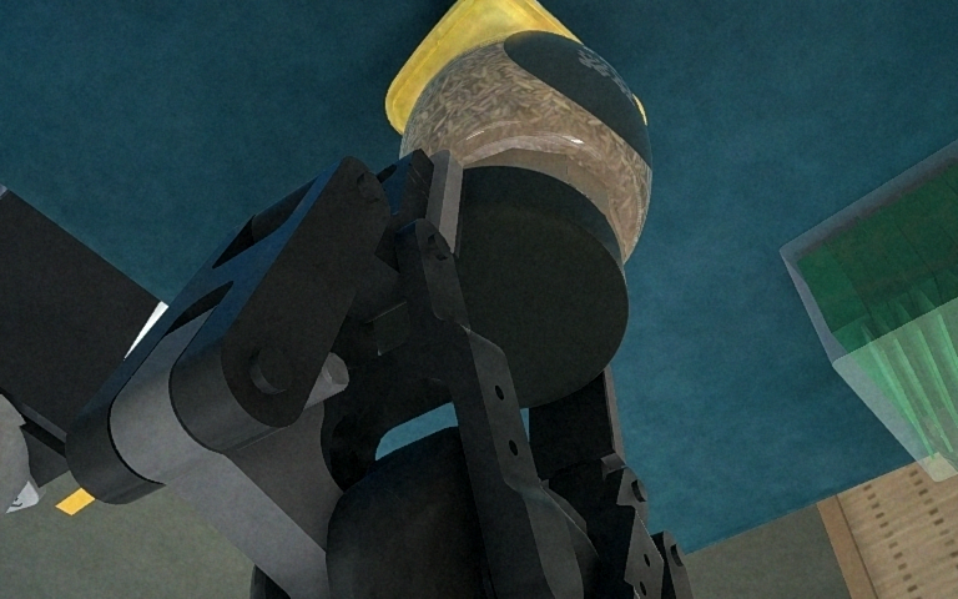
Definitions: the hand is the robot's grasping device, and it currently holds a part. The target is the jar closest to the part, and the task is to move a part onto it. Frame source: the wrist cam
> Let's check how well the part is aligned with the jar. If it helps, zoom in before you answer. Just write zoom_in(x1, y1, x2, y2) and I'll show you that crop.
zoom_in(210, 0, 710, 500)
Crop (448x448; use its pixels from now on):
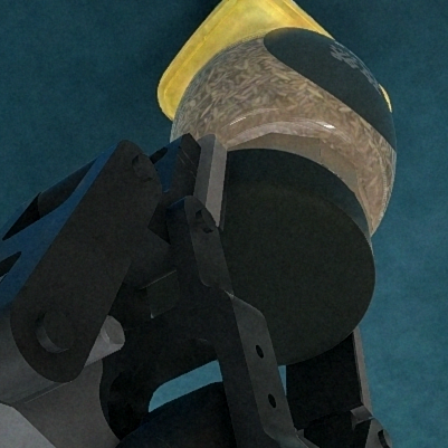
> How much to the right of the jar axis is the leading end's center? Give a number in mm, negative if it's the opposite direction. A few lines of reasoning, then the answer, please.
Leading end at (257, 243), jar at (281, 236)
Gap along the axis ≈ 16.9 mm
Pushed straight on, it lands at (259, 212)
Its miss has a component of 23.1 px left
Scale that way ≈ 3.22 px/mm
Offset = 23.1 / 3.22 = 7.2 mm
Answer: -7.2
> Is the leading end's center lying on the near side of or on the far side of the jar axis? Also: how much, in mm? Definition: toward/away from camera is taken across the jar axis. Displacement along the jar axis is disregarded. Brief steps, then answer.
Leading end at (257, 243), jar at (281, 236)
Gap along the axis ≈ 16.9 mm
Pushed straight on, it lands at (259, 212)
Its miss has a component of 24.2 px to the near side
Scale that way ≈ 2.69 px/mm
Offset = 24.2 / 2.69 = 9.0 mm
Answer: 9.0 mm to the near side
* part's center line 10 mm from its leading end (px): (256, 265)
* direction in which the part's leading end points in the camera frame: [0.05, -0.62, 0.79]
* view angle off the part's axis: 36°
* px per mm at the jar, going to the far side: 2.6
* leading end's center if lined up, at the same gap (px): (281, 269)
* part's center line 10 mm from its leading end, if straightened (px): (256, 264)
